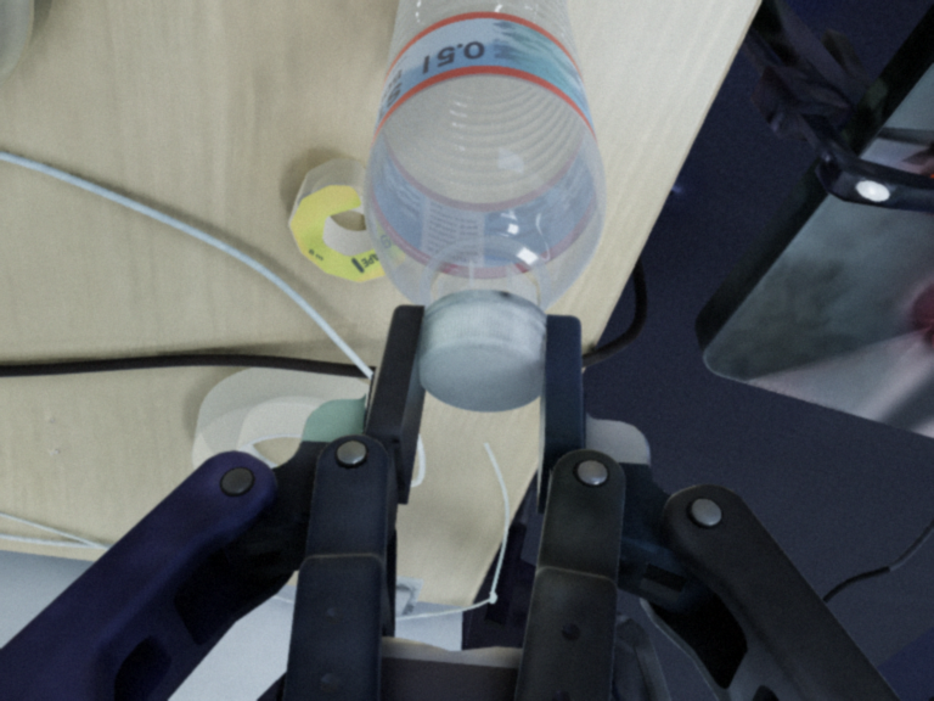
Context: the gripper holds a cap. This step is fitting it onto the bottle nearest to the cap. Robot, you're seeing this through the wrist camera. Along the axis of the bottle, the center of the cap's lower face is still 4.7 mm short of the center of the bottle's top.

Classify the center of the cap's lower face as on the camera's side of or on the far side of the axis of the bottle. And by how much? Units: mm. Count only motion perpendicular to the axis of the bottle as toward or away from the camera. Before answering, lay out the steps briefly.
Leading end at [486, 332], bottle at [485, 323]
Gap along the axis ≈ 4.7 mm
Pushed straight on, it lands at [485, 317]
Its miss has a component of 5.7 px towards the camera
Scale that way ≈ 3.39 px/mm
Offset = 5.7 / 3.39 = 1.7 mm
Answer: Camera's side, 1.7 mm

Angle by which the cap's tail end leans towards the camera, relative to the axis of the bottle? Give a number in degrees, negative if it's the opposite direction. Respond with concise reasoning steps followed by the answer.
If it were straight, the cap would be seen about 43° from end-on
It's seen about 53° from end-on
Its tail end leans 53 - 43 = 10° away from the camera, so its leading end points towards the camera
Answer: -10

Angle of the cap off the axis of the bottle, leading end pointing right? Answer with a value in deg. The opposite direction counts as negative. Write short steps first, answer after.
Leading end at [486, 332]
10 mm back along its center line: [482, 370]
If it were straight, that would be at [486, 364]
The difference has a component of 3.5 px left
At about 4.84 px/mm, that's 3.5 / 4.84 = 0.7 mm
Its tail end leans asin(0.7 / 10) = 4° that way, so its leading end points right
Answer: +4

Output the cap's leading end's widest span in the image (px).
135 px

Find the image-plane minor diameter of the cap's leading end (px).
81 px

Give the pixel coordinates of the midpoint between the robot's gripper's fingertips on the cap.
[486, 343]

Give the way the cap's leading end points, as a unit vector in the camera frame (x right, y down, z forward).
[0.08, -0.81, 0.58]

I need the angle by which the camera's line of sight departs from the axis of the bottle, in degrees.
42 degrees

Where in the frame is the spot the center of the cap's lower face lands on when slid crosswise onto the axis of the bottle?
[485, 337]
